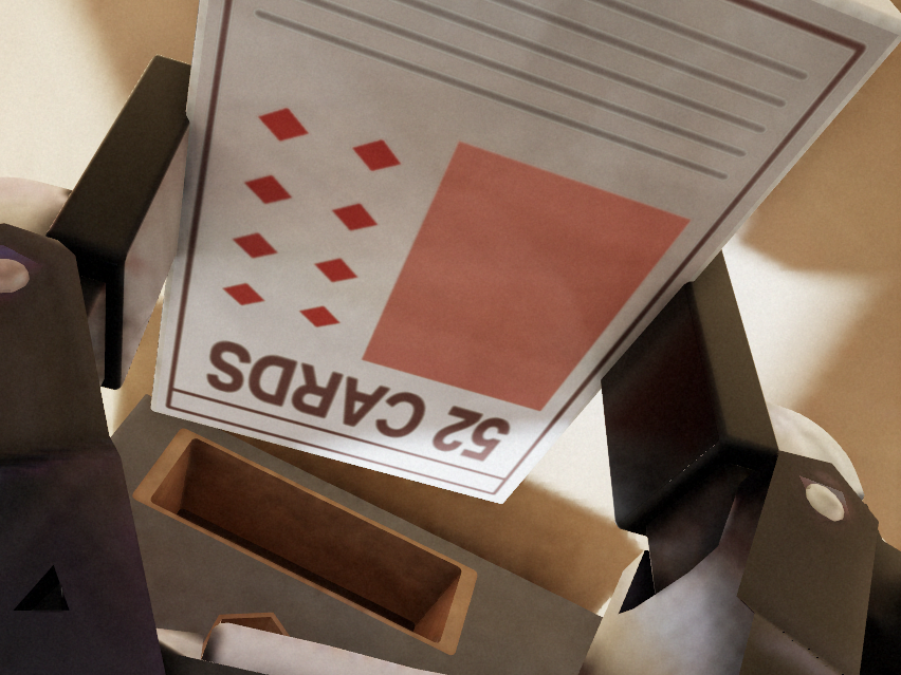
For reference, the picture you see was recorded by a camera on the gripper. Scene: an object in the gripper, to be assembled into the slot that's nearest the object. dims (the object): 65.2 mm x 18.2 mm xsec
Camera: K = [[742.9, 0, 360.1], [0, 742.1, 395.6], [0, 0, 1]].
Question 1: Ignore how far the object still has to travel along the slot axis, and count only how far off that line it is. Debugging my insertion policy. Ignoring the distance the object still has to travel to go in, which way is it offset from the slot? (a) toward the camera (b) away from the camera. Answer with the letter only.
b
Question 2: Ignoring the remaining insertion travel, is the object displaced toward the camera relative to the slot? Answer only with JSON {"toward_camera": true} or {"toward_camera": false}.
{"toward_camera": false}
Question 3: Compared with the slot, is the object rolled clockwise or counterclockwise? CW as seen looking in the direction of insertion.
Counterclockwise
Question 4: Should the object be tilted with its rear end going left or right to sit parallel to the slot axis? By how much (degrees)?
1° left
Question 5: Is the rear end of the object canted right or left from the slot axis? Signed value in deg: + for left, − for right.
-1
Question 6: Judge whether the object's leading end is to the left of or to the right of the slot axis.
Left
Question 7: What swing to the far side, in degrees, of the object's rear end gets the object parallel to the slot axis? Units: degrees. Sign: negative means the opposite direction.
0
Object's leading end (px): (339,421)
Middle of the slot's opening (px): (310,536)
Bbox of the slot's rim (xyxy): [148, 436, 462, 644]
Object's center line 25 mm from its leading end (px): (380,330)
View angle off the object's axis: 39°
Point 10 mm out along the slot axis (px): (321,512)
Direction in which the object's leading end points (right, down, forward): [-0.28, 0.60, 0.75]
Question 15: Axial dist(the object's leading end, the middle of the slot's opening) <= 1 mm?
No
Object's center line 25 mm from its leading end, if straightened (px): (378,329)
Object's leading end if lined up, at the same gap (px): (350,451)
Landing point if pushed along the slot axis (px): (302,508)
